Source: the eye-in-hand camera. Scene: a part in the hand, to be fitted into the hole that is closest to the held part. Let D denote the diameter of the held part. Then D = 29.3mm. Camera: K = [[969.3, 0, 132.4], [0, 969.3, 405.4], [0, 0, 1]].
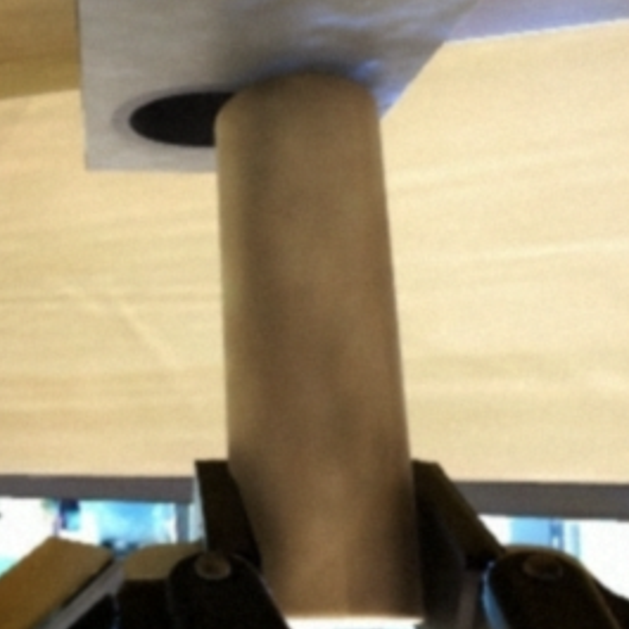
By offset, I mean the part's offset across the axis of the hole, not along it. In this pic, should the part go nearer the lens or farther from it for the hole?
Farther

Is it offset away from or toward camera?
Toward

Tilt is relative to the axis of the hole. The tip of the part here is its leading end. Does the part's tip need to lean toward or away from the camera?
It needs to lean toward the camera.

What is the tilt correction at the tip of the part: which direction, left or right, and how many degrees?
Right, 2°

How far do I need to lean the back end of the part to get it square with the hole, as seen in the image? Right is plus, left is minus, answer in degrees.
-2°

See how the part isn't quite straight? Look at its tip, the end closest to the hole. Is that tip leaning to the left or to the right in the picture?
Left

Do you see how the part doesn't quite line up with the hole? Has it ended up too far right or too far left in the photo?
It's ended up too far right.
